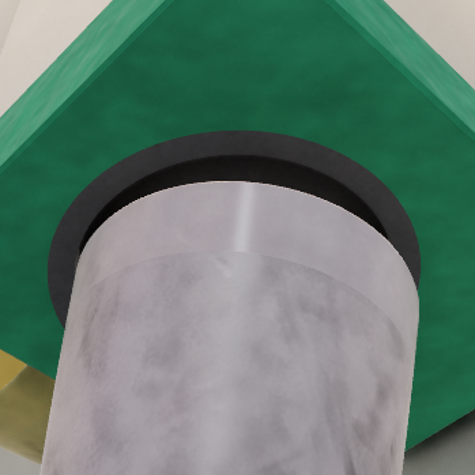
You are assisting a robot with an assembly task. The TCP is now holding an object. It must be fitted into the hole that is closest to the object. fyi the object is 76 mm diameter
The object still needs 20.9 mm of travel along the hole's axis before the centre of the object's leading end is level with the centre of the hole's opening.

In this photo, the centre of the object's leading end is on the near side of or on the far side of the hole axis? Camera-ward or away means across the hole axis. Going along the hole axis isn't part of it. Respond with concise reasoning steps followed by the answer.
Leading end at (245, 307), hole at (235, 285)
Gap along the axis ≈ 20.9 mm
Pushed straight in, it lands at (243, 246)
Its miss has a component of 38.9 px to the near side
Scale that way ≈ 3.08 px/mm
Offset = 38.9 / 3.08 = 12.6 mm
So: near side
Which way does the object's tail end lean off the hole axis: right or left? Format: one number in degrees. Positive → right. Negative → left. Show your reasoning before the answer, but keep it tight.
Leading end at (245, 307)
30 mm back along its center line: (229, 422)
If it were straight, that would be at (249, 415)
The difference has a component of 20.2 px left
At about 5.09 px/mm, that's 20.2 / 5.09 = 4.0 mm
Its tail end leans asin(4.0 / 30) = 8° that way, so its leading end points right
So: -8
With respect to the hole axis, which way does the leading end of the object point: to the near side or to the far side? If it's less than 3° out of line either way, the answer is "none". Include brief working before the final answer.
If it were straight, the object would be seen about 44° from end-on
It's seen about 50° from end-on
Its tail end leans 50 - 44 = 6° to the far side, so its leading end points to the near side
So: near side
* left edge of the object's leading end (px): (76, 295)
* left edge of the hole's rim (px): (74, 290)
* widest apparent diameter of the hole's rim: 319 px
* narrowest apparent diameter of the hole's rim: 236 px
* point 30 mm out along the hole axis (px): (237, 377)
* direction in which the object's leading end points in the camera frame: [0.09, -0.68, 0.73]
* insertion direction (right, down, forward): [-0.04, -0.61, 0.79]
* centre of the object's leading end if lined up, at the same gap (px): (236, 347)
